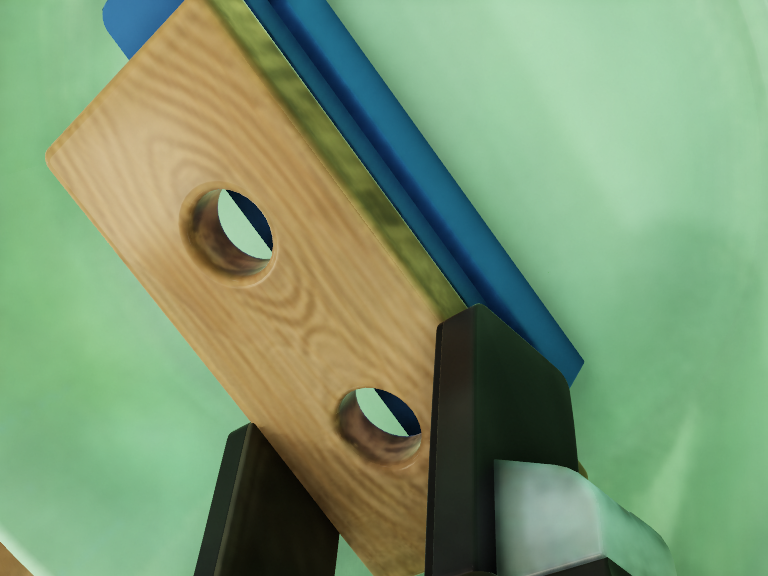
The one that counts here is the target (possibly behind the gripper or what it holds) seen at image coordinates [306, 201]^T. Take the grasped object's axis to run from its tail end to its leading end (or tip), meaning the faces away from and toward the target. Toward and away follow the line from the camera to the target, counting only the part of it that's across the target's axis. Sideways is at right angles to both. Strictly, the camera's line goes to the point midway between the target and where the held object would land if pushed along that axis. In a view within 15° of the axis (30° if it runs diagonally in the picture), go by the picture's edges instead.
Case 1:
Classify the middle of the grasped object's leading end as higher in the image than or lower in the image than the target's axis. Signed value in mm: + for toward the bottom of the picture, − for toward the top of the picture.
15.0
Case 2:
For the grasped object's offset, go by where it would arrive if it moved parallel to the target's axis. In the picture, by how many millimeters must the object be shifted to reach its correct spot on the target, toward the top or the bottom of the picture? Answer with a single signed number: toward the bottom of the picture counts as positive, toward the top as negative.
-15.0 mm
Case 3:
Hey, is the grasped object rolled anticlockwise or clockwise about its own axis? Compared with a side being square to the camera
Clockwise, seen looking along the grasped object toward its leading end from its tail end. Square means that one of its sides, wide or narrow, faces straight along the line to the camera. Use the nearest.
Clockwise
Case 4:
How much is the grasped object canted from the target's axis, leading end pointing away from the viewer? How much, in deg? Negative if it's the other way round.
8
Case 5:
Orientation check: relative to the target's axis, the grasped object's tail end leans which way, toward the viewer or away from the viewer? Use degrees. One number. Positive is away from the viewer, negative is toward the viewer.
-8
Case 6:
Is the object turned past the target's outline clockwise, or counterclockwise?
clockwise
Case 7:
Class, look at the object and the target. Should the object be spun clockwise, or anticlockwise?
anticlockwise
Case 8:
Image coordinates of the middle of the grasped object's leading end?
(327, 305)
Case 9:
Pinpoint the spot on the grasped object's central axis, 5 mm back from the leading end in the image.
(313, 319)
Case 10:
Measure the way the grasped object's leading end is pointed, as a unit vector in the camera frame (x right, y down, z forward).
[0.35, -0.40, 0.84]
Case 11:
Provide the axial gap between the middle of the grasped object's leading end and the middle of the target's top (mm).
5.9 mm
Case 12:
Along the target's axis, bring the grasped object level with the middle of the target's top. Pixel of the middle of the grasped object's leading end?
(346, 288)
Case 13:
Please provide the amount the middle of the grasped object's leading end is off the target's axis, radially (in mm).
15.5 mm
